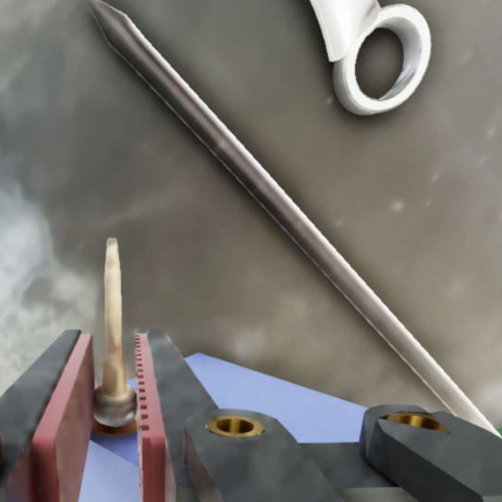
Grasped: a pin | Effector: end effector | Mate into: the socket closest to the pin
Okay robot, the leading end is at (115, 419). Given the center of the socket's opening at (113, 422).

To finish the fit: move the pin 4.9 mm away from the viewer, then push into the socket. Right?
No. Swing the pin's back end 11 degrees away from the viewer, pivoting on its leading end. Then make that move, and guide it straight in.
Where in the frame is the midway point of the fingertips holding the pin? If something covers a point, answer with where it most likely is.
(114, 373)
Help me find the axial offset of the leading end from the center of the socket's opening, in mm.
3.9
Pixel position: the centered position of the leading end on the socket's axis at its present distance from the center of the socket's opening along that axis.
(113, 411)
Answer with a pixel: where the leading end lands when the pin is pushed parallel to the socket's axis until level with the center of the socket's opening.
(114, 430)
